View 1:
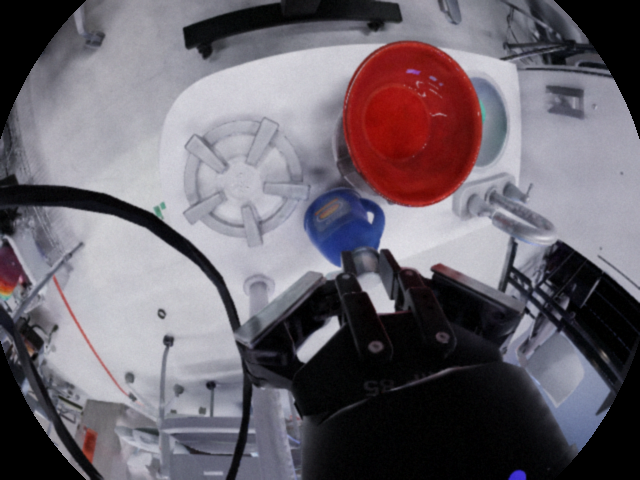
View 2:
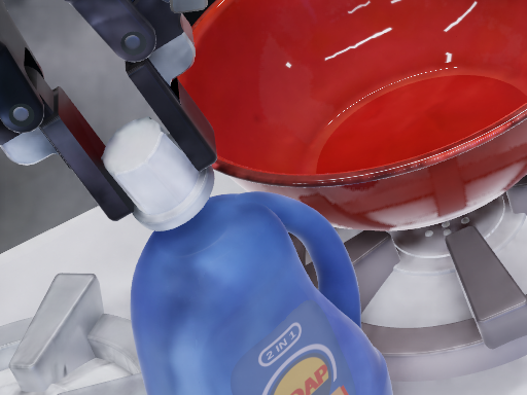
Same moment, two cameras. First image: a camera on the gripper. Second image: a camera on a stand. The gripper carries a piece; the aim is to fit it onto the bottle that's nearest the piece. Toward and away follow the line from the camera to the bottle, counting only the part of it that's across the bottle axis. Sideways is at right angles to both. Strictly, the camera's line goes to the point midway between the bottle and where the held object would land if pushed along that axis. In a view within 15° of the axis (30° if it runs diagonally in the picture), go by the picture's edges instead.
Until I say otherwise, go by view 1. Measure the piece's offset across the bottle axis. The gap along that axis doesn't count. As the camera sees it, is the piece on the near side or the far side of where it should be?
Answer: the near side

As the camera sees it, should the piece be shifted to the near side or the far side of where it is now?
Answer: the far side

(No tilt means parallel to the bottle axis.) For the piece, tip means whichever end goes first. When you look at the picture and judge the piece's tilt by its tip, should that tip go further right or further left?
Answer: The tip should go further left.
